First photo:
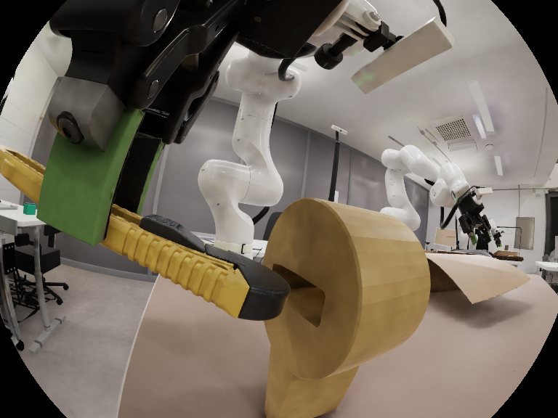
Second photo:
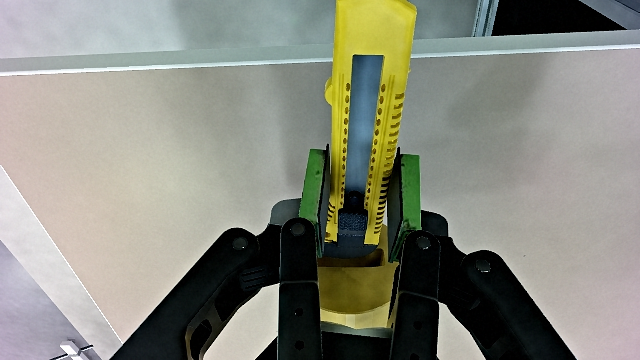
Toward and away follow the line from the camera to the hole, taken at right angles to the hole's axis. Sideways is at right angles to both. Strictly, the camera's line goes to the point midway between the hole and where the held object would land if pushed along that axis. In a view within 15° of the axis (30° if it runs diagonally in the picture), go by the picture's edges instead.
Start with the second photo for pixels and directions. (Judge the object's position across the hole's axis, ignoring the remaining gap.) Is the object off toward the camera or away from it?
toward

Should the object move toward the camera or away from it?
away

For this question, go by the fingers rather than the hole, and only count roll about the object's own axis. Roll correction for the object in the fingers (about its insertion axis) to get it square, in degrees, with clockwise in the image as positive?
2°

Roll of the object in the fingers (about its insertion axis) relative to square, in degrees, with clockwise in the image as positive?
-2°

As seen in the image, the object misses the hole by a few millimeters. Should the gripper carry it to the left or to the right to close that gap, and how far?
To the right, 3.8 mm

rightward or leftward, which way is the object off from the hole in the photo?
leftward

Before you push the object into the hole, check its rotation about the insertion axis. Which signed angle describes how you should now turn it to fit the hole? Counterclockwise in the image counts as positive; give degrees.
+4°

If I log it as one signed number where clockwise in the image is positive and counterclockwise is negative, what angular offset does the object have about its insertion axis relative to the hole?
4°

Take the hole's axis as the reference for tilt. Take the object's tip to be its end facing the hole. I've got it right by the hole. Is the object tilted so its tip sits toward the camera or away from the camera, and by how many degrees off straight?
Tip away from the camera, 14°
